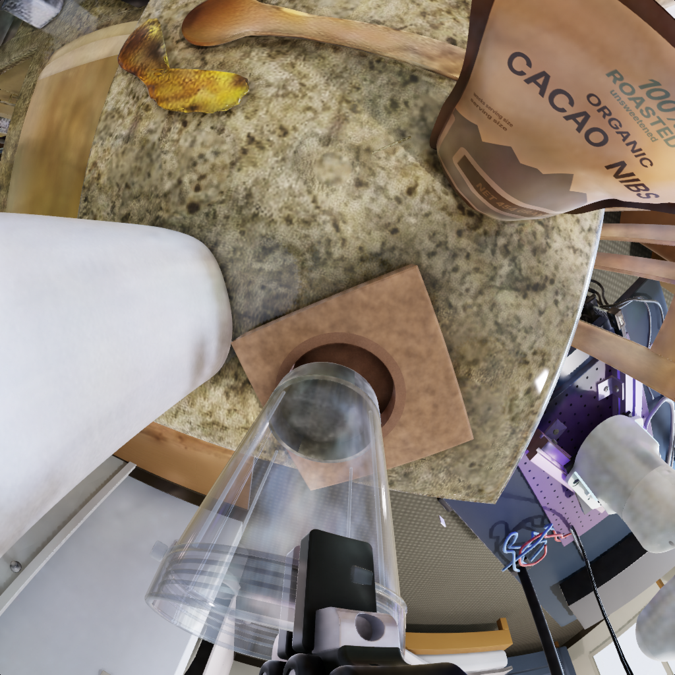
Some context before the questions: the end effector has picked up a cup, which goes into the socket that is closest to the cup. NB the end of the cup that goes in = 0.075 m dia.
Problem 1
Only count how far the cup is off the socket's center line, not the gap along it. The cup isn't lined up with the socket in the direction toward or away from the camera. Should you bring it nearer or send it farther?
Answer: Nearer
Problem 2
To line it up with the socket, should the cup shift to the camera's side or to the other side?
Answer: the camera's side
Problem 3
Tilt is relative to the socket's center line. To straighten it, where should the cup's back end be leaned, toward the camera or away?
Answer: It should be leaned toward the camera.
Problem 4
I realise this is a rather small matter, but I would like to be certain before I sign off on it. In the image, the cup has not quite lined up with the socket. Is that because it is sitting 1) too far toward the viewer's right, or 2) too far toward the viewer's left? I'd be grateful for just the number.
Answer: 2
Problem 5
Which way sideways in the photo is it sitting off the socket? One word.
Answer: left
